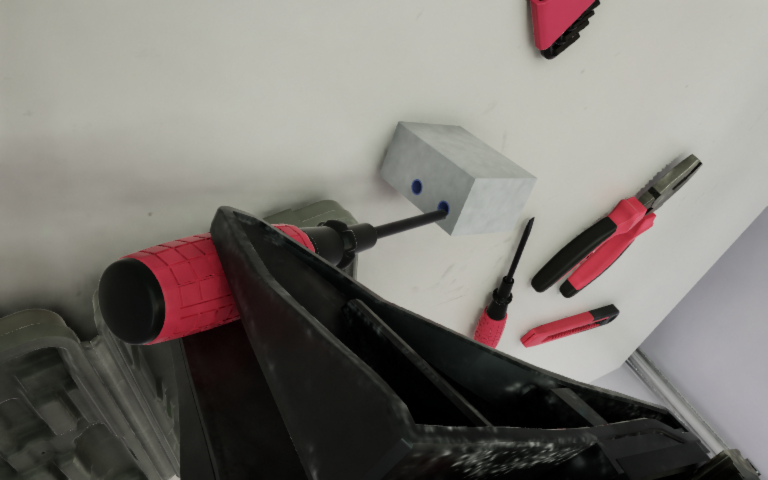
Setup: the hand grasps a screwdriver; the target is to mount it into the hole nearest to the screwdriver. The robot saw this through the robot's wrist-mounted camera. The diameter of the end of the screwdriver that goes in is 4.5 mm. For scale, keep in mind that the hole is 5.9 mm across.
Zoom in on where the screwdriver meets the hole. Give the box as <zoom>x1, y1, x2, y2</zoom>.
<zoom>380, 160, 480, 260</zoom>
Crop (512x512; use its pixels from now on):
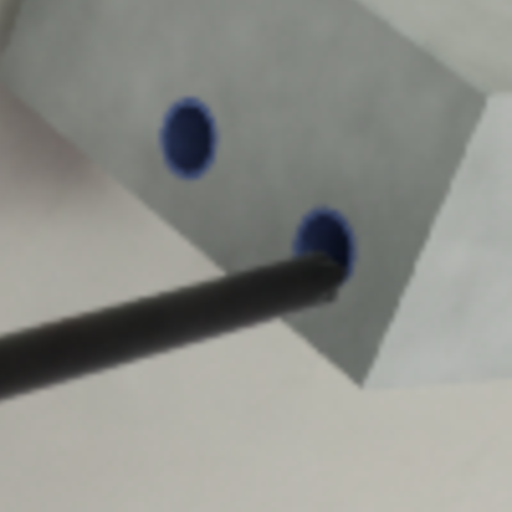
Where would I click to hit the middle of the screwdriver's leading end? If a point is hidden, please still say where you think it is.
(340, 272)
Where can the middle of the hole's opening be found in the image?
(324, 250)
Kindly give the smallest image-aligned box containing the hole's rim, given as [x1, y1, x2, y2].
[299, 215, 350, 284]
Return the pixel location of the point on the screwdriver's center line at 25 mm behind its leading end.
(207, 309)
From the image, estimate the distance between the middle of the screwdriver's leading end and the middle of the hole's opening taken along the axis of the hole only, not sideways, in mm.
4.2
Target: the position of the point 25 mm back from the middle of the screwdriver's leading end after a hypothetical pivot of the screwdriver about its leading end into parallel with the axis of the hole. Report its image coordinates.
(118, 284)
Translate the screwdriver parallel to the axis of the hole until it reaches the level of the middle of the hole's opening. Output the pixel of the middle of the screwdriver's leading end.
(374, 271)
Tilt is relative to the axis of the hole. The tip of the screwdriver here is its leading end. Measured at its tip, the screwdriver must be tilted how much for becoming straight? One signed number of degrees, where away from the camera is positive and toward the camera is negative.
-19°
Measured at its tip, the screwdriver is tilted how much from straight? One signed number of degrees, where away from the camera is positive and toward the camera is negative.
+19°
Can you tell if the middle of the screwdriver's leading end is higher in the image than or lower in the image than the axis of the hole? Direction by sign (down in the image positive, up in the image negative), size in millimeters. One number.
2.0
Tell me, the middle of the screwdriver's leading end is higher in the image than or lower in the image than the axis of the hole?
lower
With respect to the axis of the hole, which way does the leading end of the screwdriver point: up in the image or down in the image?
up
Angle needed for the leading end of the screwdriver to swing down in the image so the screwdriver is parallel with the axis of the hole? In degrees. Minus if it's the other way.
5
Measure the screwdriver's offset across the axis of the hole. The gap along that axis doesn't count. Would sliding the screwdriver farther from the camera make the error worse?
No
